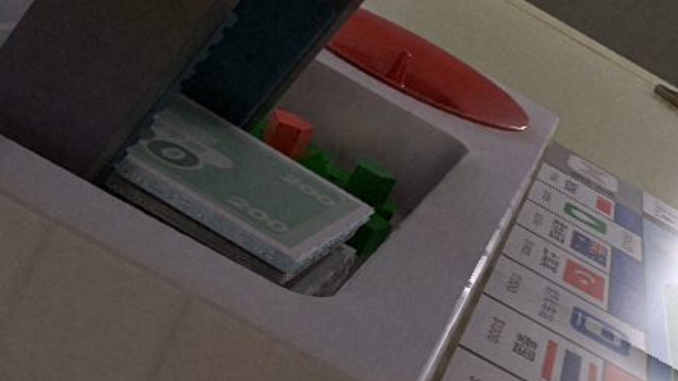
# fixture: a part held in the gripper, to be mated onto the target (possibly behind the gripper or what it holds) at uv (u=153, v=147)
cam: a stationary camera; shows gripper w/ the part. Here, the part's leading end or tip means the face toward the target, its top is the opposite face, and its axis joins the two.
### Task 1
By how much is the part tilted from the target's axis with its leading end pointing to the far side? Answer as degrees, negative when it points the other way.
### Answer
1
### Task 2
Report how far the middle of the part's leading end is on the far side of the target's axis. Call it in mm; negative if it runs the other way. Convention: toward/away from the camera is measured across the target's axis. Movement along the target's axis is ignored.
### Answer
-3
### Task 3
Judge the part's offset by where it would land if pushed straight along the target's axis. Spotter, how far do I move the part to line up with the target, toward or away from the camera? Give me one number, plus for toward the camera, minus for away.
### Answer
-3 mm
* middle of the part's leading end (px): (158, 141)
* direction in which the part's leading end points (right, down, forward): [-0.50, 0.84, 0.23]
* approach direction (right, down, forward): [-0.49, 0.84, 0.21]
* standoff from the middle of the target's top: 3 mm
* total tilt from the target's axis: 1°
